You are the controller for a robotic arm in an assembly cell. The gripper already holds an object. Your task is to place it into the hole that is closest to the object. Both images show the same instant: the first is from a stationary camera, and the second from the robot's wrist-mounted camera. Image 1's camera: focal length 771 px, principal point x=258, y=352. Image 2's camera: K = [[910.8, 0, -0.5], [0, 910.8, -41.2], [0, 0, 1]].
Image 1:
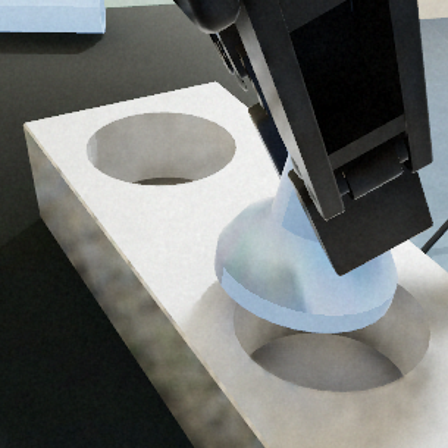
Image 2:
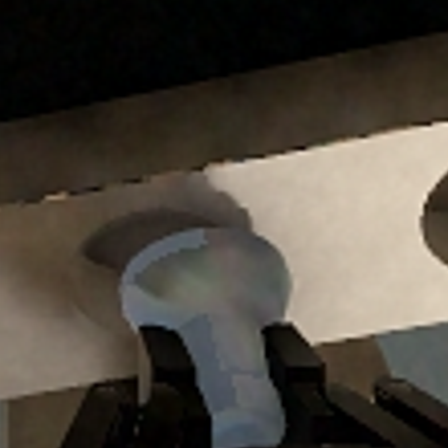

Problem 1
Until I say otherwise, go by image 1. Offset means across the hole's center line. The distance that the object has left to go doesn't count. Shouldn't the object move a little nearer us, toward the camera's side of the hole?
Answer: Yes
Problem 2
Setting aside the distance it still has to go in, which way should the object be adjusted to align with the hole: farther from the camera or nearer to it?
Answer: Nearer
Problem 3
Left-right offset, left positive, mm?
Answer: 6 mm
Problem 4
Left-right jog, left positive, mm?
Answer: -6 mm
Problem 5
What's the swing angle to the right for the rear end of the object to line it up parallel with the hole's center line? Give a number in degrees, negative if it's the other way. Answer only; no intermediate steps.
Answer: -8
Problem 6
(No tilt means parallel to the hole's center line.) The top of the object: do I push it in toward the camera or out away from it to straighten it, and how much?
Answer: In toward the camera, 4 degrees
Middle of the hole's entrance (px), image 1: x=331, y=321
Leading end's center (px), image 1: x=303, y=274
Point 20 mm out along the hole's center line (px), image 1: x=342, y=233
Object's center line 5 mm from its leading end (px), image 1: x=309, y=253
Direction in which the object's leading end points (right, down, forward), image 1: [-0.17, 0.75, 0.64]
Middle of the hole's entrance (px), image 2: x=154, y=275
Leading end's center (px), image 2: x=203, y=282
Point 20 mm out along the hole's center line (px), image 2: x=170, y=352
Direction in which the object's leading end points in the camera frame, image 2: [-0.02, -0.57, 0.82]
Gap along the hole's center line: 4 mm
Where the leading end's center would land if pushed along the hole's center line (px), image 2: x=199, y=266
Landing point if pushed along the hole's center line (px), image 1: x=302, y=292
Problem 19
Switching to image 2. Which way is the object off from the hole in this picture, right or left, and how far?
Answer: Right, 10 mm
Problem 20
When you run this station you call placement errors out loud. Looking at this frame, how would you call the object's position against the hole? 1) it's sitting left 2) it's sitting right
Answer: 2
